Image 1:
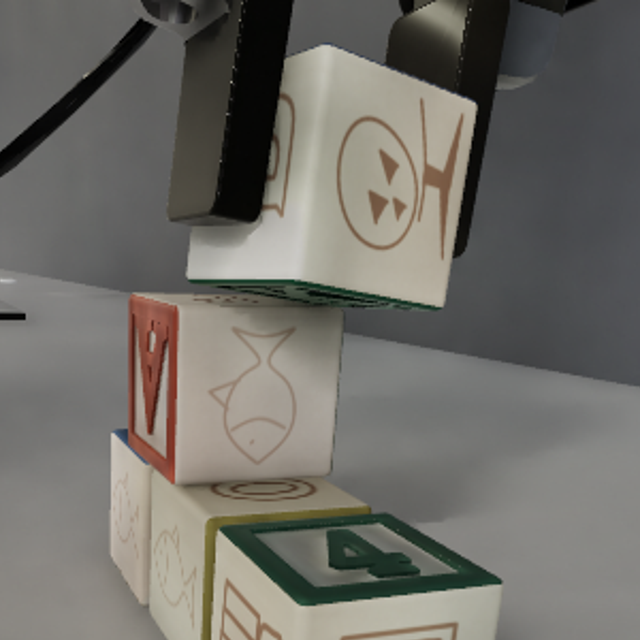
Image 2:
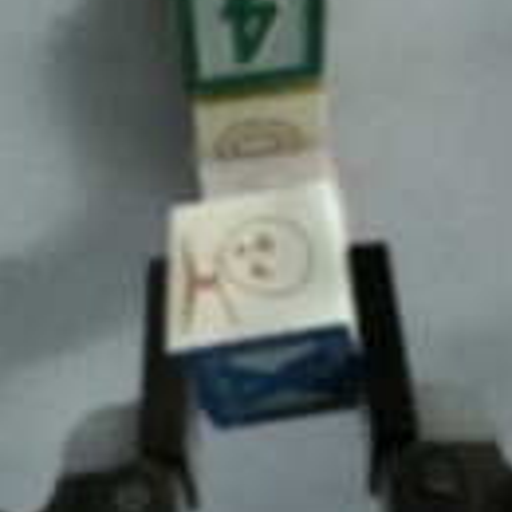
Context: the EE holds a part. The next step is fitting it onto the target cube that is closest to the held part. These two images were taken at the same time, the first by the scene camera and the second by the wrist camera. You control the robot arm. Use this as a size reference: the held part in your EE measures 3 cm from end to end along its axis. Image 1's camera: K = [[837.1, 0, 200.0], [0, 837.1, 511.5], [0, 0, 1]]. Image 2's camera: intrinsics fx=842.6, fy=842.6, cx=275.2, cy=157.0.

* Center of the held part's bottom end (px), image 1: [310, 297]
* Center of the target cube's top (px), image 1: [274, 497]
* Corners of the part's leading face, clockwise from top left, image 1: [182, 282], [293, 283], [446, 312], [323, 307]
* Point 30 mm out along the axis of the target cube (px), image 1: [286, 314]
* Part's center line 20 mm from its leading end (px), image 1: [330, 163]
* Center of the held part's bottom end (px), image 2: [266, 238]
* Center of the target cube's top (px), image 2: [260, 126]
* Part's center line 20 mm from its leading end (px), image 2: [271, 329]
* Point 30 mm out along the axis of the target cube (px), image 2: [284, 224]
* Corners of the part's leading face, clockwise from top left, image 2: [167, 205], [329, 174], [355, 268], [212, 293]
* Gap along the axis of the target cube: 33 mm
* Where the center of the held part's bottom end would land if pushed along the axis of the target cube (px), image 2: [241, 129]
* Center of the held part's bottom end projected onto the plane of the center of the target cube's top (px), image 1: [295, 495]
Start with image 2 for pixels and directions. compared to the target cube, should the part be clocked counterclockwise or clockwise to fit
clockwise
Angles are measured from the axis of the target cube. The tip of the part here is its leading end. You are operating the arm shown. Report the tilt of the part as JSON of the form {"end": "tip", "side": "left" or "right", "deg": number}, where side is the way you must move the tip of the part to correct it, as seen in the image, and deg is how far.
{"end": "tip", "side": "left", "deg": 7}
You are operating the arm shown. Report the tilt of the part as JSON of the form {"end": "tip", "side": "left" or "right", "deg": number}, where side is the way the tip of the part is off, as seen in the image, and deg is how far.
{"end": "tip", "side": "right", "deg": 7}
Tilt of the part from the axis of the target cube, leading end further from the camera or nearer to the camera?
Nearer
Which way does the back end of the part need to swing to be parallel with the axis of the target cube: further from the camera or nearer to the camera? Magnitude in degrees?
4 degrees nearer
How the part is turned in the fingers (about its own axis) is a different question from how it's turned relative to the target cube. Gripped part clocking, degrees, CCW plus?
+11°
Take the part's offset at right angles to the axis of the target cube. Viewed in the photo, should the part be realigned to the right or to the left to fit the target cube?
Right
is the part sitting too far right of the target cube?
no
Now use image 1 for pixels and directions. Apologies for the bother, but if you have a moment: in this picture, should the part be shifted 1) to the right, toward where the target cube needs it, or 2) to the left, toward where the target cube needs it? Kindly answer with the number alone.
2
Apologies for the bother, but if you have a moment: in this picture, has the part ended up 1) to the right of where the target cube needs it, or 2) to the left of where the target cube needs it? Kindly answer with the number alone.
1
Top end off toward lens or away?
away
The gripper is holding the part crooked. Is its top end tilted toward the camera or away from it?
away
